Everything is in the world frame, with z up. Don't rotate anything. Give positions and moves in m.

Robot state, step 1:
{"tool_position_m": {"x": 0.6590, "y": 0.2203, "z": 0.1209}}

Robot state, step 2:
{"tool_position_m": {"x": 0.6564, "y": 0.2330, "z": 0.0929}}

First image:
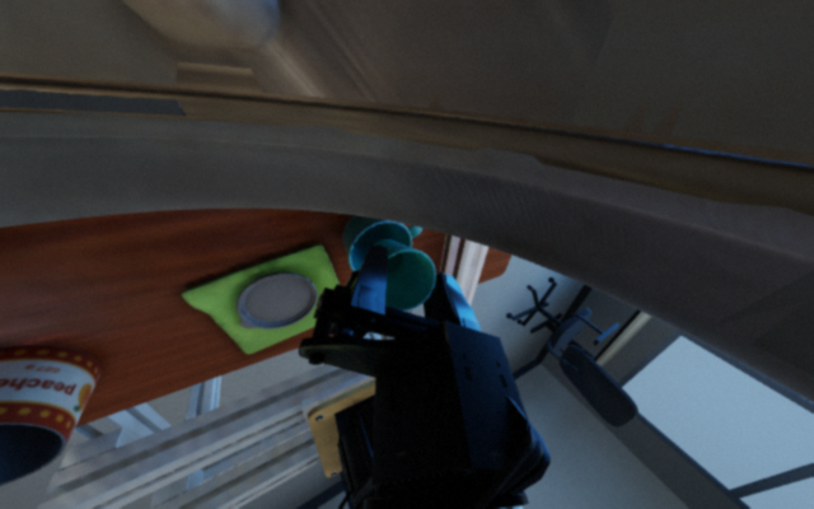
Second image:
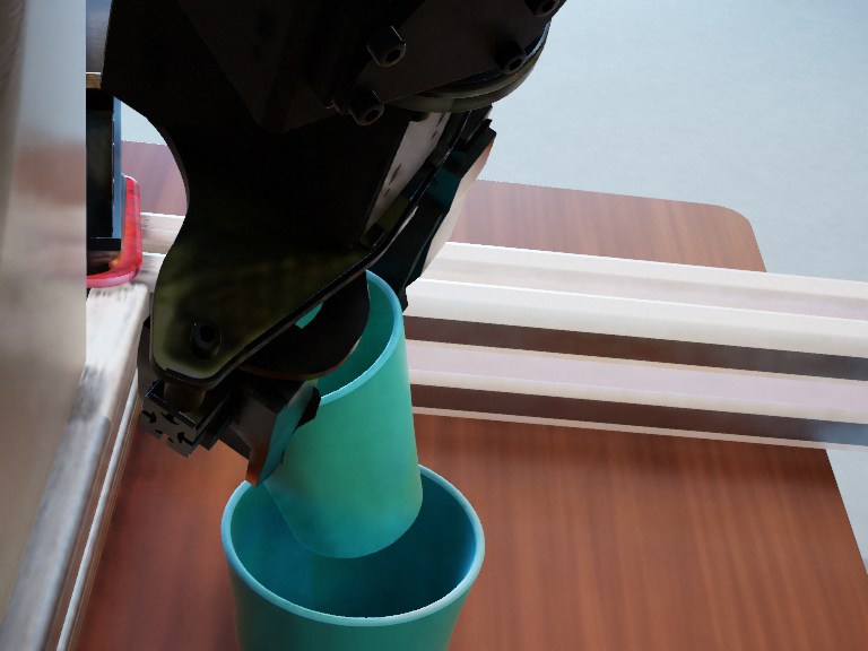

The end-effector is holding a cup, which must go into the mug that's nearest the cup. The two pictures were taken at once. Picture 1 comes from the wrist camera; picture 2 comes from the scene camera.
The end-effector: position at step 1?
{"x": 0.6590, "y": 0.2203, "z": 0.1209}
